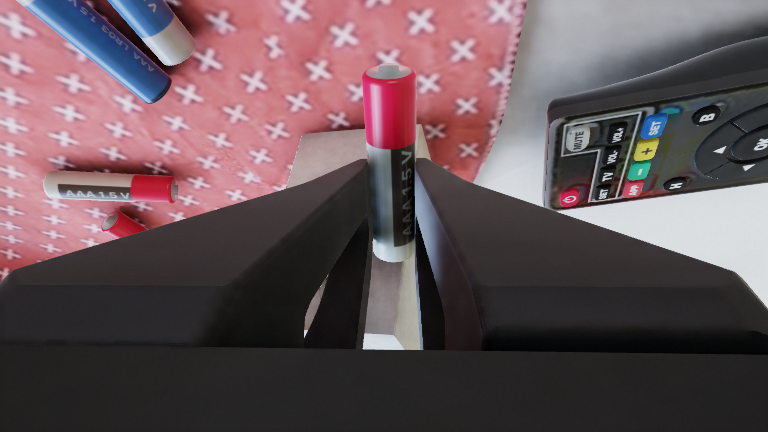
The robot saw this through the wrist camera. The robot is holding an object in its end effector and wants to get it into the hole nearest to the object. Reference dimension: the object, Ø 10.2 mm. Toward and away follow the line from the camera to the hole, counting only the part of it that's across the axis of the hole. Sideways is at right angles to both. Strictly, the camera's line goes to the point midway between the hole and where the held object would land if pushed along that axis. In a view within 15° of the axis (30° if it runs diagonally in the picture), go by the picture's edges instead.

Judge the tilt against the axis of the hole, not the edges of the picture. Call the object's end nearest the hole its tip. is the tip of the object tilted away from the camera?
no
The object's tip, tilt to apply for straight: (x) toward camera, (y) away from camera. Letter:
y
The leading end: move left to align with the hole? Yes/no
yes
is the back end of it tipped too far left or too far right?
right
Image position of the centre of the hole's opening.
(339, 290)
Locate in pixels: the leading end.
(394, 250)
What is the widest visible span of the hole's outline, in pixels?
44 px
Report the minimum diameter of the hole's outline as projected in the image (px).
37 px
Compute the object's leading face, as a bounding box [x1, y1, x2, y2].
[373, 236, 415, 264]
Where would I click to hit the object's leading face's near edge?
(405, 261)
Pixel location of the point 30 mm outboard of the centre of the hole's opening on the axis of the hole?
(290, 232)
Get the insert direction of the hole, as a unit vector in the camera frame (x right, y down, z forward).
[0.26, 0.53, 0.81]
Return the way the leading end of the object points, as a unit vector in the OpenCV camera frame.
[0.04, 0.82, 0.58]
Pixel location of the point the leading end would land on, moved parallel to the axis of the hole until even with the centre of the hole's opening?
(402, 265)
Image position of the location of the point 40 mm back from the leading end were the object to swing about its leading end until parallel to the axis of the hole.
(339, 140)
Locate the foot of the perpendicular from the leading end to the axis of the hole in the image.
(327, 276)
